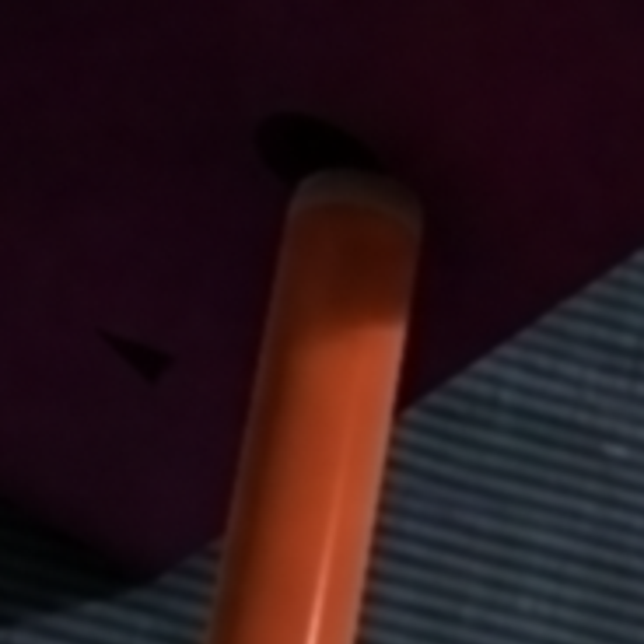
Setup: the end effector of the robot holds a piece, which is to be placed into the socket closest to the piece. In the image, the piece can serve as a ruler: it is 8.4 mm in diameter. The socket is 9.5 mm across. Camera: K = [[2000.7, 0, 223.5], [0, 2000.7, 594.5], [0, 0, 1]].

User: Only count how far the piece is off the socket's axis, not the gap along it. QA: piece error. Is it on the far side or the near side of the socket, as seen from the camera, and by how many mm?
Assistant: Near side, 2 mm
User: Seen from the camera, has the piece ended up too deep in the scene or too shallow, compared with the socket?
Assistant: Too shallow
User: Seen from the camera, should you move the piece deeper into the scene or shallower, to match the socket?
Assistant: Deeper
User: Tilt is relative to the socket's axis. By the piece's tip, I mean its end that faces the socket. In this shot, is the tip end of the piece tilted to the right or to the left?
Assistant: It's tilted to the left.
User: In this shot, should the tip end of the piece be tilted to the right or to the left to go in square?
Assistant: It should be tilted to the right.
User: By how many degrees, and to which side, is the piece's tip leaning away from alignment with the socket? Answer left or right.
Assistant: 15 degrees, left
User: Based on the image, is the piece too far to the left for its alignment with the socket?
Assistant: No
